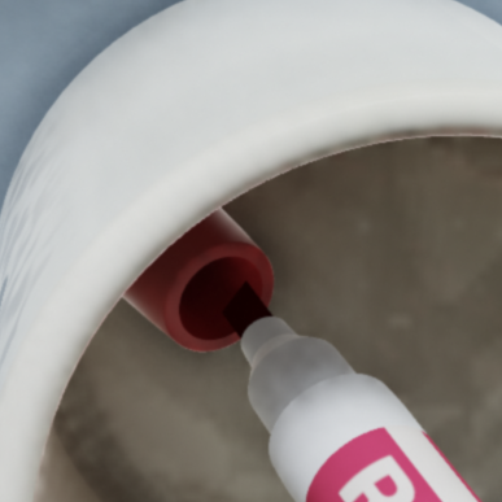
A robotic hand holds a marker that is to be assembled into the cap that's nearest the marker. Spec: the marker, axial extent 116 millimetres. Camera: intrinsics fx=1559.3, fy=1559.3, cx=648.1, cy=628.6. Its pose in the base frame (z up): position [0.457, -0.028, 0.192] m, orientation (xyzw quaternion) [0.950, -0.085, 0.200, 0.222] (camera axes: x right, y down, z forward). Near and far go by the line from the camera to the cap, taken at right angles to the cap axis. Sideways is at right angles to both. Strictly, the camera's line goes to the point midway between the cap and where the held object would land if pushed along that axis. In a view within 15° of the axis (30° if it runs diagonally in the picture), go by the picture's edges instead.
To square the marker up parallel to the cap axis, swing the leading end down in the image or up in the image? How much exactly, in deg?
8 degrees down

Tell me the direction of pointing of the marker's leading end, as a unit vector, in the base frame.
[-0.17, 0.43, -0.88]

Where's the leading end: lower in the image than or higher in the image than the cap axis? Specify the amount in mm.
1.8 mm higher

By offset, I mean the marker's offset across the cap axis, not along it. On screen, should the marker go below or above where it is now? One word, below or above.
below

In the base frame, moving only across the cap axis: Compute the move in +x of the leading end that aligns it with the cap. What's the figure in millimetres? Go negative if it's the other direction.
4.2

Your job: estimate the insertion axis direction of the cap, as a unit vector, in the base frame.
[-0.30, 0.38, -0.87]

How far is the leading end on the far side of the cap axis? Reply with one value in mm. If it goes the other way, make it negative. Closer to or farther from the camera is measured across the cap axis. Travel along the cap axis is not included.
-11.1

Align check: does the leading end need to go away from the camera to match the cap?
yes

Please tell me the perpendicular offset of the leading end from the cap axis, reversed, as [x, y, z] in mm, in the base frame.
[4.2, -9.0, -5.4]

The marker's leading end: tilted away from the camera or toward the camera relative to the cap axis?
away

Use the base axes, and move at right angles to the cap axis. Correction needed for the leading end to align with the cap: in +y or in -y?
-y

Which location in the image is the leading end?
(241, 297)

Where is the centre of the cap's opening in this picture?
(221, 298)

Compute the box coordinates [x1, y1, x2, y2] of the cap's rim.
[179, 256, 262, 340]

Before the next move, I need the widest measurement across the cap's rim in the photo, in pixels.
95

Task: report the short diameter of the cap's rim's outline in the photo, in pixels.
70

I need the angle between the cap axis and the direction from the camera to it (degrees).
45

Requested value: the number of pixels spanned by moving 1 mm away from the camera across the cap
5.8

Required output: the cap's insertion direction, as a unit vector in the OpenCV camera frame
[-0.66, -0.60, 0.44]

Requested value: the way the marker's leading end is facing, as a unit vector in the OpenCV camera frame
[-0.56, -0.68, 0.47]

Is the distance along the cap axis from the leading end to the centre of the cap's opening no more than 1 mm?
no

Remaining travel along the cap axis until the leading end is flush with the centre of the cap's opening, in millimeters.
13.3 mm

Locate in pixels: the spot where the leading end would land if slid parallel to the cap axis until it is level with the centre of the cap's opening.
(182, 242)
